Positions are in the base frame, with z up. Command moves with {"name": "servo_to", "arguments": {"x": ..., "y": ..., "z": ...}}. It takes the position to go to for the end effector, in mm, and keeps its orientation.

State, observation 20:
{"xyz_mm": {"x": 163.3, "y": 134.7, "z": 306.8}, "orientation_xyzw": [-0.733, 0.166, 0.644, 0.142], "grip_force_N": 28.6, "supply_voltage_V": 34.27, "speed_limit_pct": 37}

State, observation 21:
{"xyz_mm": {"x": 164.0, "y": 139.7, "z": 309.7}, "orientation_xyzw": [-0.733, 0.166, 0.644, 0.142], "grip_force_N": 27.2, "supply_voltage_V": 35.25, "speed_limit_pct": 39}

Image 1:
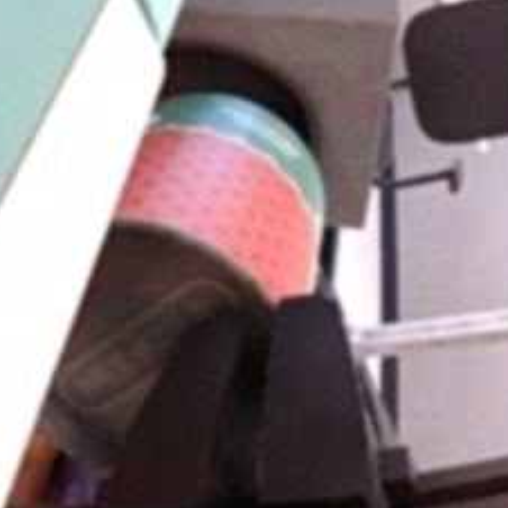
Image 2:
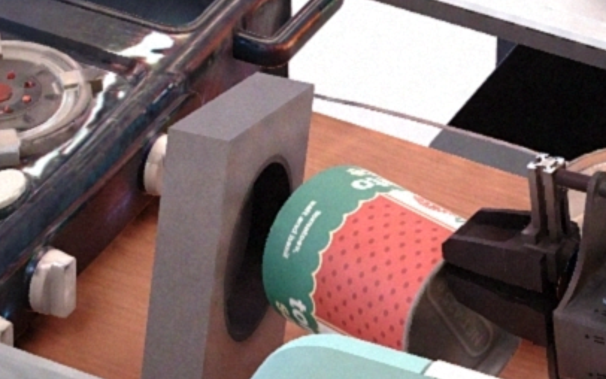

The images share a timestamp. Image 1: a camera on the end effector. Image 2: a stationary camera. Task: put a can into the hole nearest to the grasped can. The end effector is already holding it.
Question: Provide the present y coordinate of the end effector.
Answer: 139.7 mm
